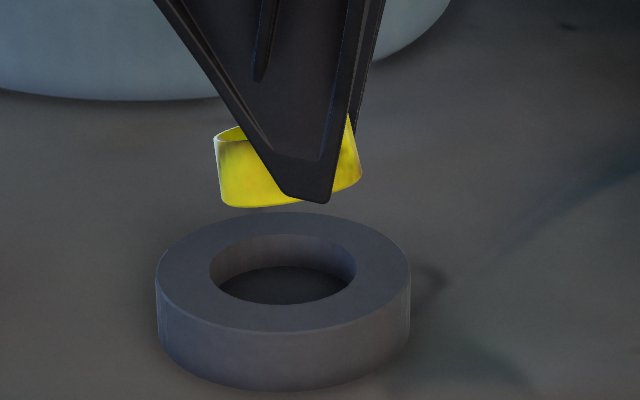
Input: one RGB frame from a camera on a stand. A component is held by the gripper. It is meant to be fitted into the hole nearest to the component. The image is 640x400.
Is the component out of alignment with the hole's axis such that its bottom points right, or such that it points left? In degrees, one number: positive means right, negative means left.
9.5
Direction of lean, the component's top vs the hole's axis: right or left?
Left
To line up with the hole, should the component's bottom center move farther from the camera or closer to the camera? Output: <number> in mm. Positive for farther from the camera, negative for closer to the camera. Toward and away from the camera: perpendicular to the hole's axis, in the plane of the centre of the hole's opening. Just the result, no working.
9.7
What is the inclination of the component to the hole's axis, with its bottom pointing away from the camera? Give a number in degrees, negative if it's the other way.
-15.4
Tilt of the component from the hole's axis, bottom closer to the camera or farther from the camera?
Closer
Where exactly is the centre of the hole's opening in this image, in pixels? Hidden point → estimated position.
(282, 268)
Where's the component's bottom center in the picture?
(292, 189)
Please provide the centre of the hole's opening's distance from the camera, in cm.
50.8 cm
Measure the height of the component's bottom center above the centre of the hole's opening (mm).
29.4 mm
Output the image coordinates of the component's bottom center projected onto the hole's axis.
(280, 174)
